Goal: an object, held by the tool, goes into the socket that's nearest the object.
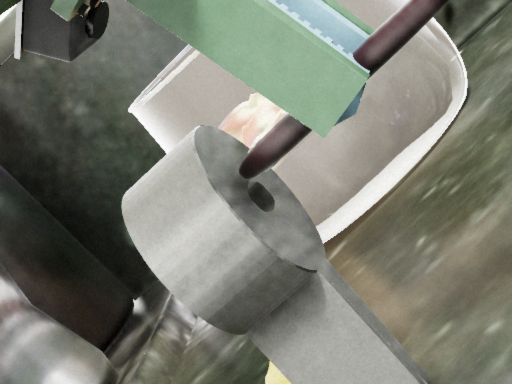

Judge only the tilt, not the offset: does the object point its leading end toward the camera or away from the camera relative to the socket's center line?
away
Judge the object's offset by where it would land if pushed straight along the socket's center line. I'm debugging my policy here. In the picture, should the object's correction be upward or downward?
Downward
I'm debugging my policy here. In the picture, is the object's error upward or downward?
Upward
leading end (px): (244, 173)
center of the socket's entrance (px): (261, 196)
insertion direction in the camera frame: [-0.71, 0.64, 0.30]
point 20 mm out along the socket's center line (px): (306, 156)
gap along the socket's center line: 1.7 mm
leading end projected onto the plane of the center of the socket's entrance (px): (241, 176)
